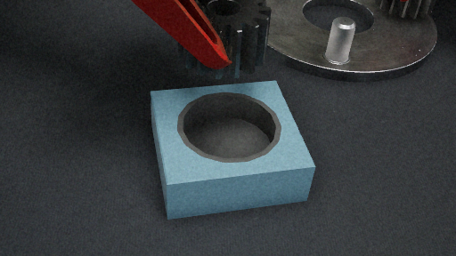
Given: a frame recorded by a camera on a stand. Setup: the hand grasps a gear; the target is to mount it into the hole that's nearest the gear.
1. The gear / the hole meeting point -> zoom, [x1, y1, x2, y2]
[90, 0, 340, 250]
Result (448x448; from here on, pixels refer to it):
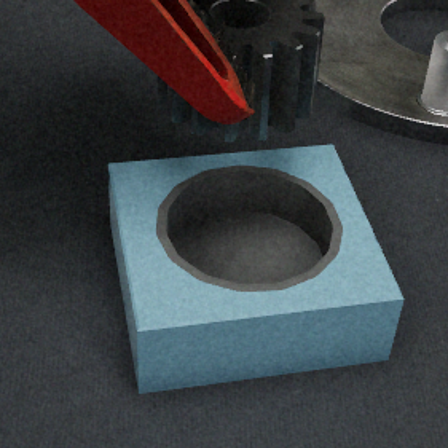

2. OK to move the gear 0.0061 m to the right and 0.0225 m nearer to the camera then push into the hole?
Yes. It's already straight, so go ahead.
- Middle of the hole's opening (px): (249, 224)
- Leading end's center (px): (236, 96)
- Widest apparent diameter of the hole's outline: 166 px
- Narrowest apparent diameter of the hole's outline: 111 px
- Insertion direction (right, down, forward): [-0.06, 0.73, 0.68]
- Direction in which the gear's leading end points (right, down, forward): [-0.05, 0.74, 0.67]
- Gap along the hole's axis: 0.0255 m
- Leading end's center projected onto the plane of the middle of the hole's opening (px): (231, 170)
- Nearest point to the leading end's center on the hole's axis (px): (256, 149)
